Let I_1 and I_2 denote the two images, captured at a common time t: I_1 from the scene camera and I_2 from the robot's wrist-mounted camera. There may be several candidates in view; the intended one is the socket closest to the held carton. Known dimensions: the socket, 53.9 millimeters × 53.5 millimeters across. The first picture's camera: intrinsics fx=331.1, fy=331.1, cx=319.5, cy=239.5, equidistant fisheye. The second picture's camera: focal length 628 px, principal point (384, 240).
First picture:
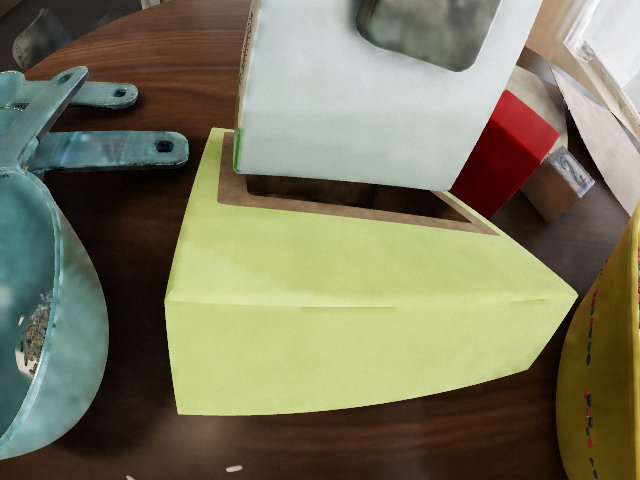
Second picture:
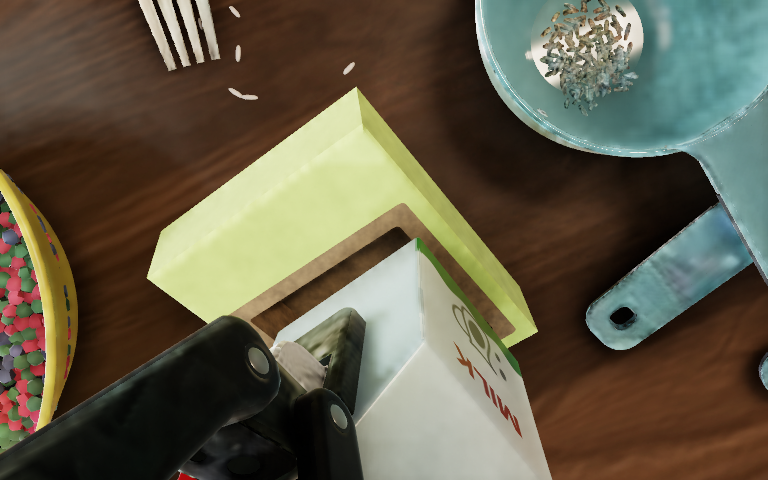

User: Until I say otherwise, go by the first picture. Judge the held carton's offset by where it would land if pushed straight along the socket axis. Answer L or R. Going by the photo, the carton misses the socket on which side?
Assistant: L

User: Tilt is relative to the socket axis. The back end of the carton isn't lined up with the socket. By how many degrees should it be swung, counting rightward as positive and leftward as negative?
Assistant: -2°

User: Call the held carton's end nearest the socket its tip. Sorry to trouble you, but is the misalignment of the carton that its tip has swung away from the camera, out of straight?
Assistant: Yes

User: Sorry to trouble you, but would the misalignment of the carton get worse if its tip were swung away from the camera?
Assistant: Yes

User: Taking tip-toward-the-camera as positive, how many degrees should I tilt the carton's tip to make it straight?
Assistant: 17 degrees

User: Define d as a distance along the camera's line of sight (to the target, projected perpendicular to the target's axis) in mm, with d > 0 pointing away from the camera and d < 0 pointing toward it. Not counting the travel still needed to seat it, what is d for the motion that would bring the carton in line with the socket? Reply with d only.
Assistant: -0.9

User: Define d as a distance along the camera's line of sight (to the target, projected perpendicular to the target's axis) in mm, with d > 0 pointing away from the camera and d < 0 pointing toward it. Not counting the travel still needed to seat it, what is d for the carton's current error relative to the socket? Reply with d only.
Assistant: 0.9

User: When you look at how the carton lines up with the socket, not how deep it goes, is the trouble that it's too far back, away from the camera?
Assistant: Yes
